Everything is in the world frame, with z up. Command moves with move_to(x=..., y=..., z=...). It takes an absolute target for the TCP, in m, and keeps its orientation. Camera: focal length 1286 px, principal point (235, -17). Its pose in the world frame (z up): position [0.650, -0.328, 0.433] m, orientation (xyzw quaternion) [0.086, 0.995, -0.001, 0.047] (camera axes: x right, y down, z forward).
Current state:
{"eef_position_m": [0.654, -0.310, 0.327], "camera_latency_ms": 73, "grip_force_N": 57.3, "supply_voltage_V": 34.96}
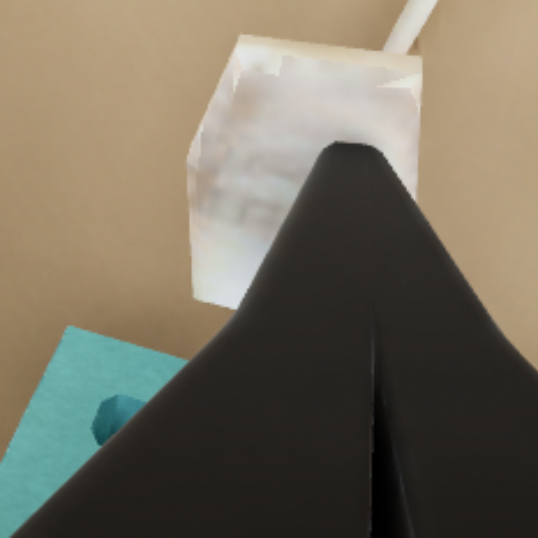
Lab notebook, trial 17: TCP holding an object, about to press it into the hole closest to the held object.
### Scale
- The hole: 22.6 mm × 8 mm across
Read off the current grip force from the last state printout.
57.3 N
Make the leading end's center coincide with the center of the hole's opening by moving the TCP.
move_to(x=0.666, y=-0.292, z=0.307)
